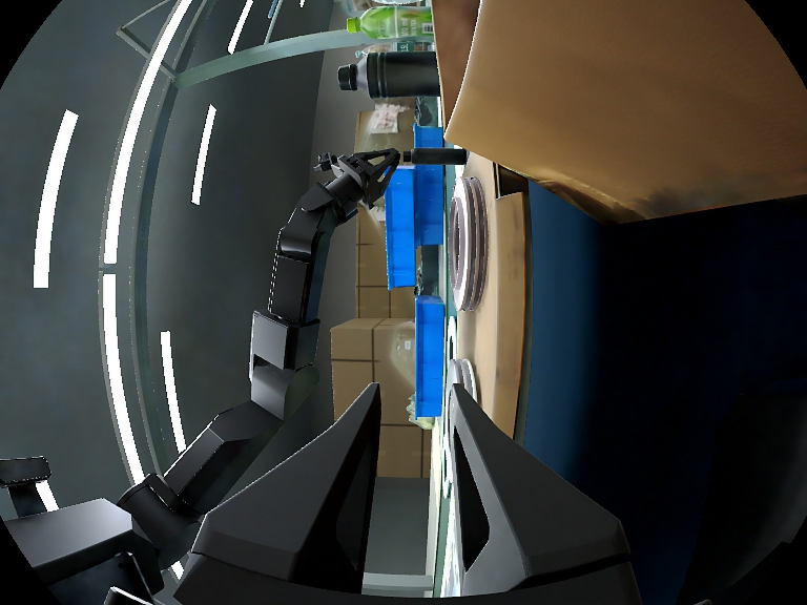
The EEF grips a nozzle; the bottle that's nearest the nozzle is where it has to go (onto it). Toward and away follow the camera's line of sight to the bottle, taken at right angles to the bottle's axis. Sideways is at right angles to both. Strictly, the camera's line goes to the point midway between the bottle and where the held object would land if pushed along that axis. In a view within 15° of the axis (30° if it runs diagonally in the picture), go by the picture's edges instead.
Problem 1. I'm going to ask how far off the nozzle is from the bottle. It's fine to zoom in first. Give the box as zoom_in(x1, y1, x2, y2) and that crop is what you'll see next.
zoom_in(330, 90, 440, 200)
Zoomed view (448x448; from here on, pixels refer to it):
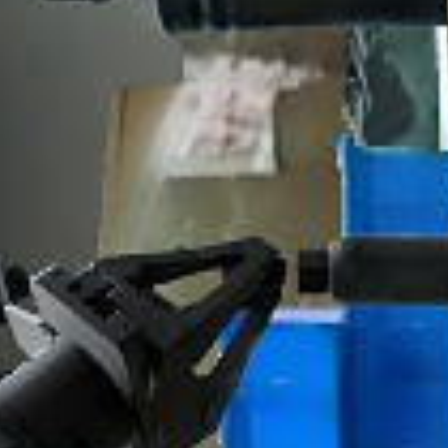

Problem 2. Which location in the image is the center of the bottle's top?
(298, 271)

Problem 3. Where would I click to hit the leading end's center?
(274, 279)

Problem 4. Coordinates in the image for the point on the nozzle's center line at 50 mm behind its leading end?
(180, 250)

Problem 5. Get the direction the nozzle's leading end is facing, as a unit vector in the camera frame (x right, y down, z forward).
[0.88, 0.42, -0.20]

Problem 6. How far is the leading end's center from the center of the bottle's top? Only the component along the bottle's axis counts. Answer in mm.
11.3 mm

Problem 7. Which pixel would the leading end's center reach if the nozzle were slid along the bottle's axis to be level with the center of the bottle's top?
(299, 278)

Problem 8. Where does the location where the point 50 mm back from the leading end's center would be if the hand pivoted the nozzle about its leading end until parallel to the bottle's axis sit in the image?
(164, 283)

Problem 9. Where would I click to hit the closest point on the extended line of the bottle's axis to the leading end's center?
(272, 272)

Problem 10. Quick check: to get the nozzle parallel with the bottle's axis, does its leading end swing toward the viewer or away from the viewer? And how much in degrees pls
Away, 21 degrees

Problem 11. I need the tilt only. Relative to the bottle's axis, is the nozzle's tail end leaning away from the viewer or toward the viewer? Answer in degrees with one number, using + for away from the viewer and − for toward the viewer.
21
